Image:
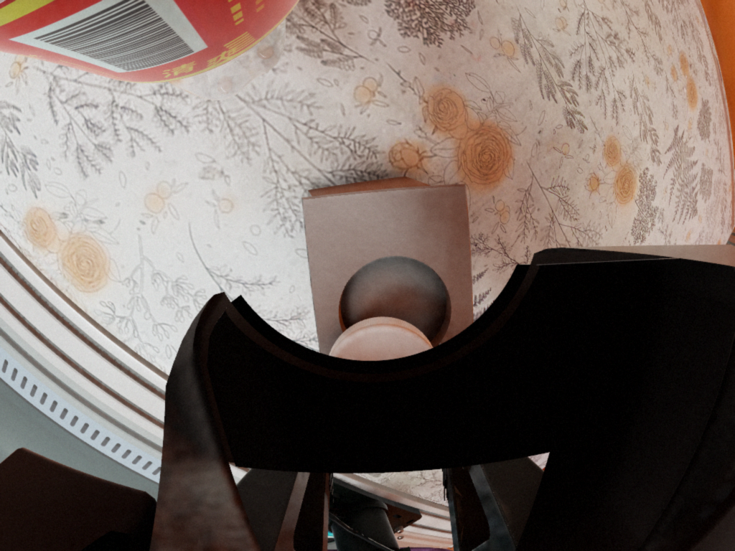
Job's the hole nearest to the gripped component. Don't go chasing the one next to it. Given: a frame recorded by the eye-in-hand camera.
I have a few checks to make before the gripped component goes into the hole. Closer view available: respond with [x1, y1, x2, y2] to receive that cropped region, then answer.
[250, 190, 560, 500]
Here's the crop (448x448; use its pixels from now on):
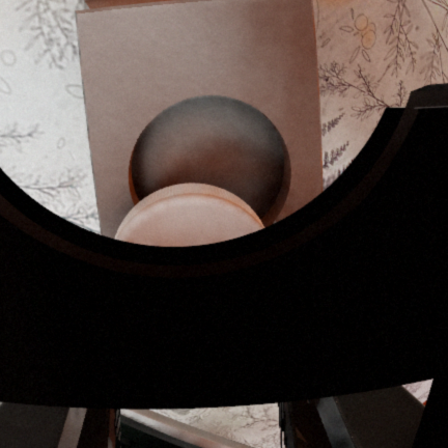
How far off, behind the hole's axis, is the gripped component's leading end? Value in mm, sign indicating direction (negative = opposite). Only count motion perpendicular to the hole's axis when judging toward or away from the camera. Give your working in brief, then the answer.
Leading end at (191, 261), hole at (210, 177)
Gap along the axis ≈ 10.1 mm
Pushed straight in, it lands at (190, 246)
Its miss has a component of 65.1 px away from the viewer
Scale that way ≈ 3.62 px/mm
Offset = 65.1 / 3.62 = 18.0 mm
Answer: +18.0
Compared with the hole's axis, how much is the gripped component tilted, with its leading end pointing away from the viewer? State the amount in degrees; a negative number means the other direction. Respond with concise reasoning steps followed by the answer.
If it were straight, the gripped component would be seen about 25° from end-on
It's seen about 16° from end-on
Its tail end leans 25 - 16 = 9° toward the viewer, so its leading end points away from the viewer
Answer: +9
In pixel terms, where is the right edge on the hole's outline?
(290, 165)
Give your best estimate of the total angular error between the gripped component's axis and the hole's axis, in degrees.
8°
